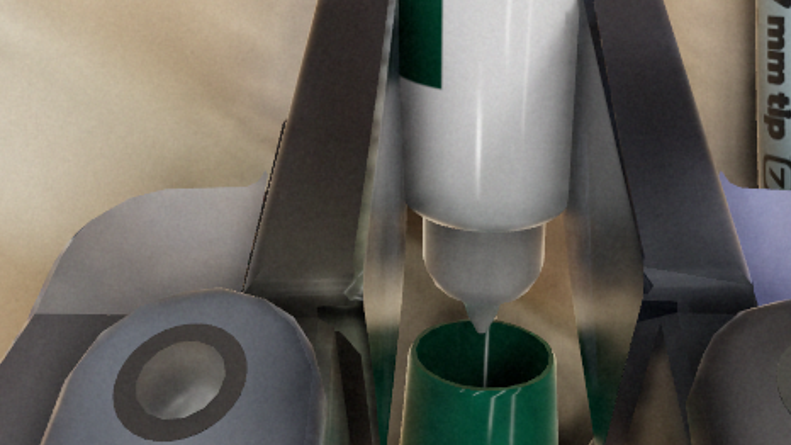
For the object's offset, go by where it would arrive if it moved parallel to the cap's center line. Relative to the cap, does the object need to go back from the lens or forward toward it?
Back from the lens, 2.3 mm.
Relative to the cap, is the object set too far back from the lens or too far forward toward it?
Too far forward toward the lens, 2.3 mm.
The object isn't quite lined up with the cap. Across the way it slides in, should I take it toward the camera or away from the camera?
away
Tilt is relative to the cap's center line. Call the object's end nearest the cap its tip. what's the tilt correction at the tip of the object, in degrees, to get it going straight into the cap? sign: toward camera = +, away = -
+8°
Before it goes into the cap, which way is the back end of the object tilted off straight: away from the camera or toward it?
The back end is tilted 8° toward the camera.
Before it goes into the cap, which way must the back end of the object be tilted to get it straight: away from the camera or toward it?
The back end must be tilted 8° away from the camera.
